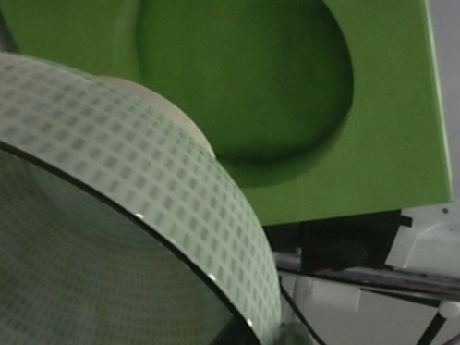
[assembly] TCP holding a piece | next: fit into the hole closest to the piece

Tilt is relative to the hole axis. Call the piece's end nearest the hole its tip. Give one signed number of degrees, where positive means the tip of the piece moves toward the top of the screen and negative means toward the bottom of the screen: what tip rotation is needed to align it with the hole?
-13
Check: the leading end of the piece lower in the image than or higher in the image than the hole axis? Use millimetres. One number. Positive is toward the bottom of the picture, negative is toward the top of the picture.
-1.6
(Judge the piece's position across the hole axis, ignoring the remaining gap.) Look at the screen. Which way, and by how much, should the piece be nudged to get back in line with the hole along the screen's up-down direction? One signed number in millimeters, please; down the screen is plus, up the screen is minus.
+1.6 mm
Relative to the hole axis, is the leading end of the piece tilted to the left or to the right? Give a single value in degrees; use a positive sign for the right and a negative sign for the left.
+7
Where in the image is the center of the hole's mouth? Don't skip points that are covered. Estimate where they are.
(232, 80)
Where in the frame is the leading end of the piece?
(133, 154)
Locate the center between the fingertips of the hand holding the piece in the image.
(263, 311)
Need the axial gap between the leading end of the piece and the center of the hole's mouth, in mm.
60.2
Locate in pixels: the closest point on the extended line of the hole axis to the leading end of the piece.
(175, 161)
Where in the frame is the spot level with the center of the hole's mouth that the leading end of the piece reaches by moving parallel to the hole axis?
(199, 74)
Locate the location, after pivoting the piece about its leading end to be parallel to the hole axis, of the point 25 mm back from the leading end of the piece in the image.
(94, 201)
